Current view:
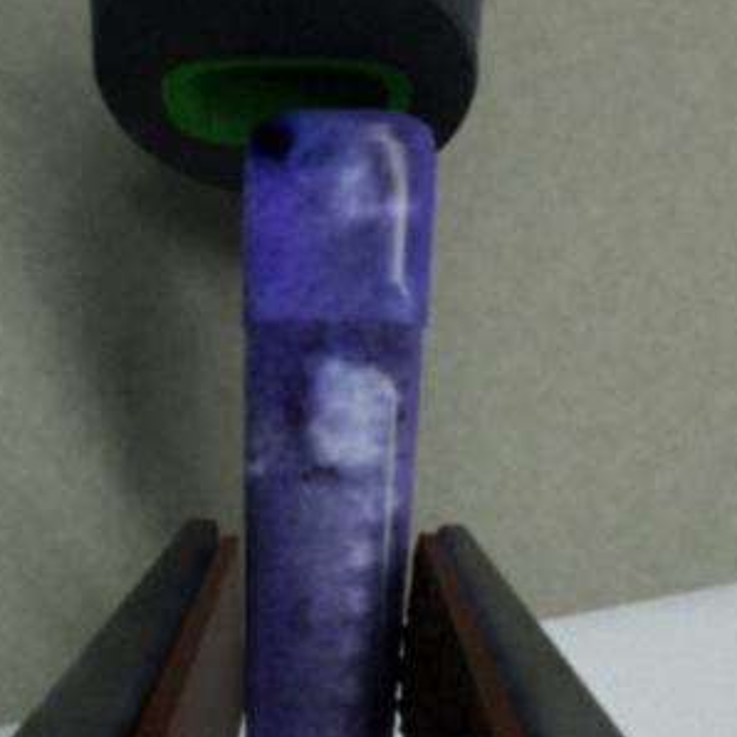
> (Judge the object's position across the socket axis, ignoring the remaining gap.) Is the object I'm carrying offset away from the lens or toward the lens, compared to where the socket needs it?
It's offset toward the lens.

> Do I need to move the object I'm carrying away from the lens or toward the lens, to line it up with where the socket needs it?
I need to move it away from the lens.

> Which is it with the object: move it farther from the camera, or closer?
Move it farther from the camera, 2 mm.

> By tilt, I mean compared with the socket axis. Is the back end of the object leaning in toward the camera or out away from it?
away

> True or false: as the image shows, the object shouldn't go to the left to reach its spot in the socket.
False

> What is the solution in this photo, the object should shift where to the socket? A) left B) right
A

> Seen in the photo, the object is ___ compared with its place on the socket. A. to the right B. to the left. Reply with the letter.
A
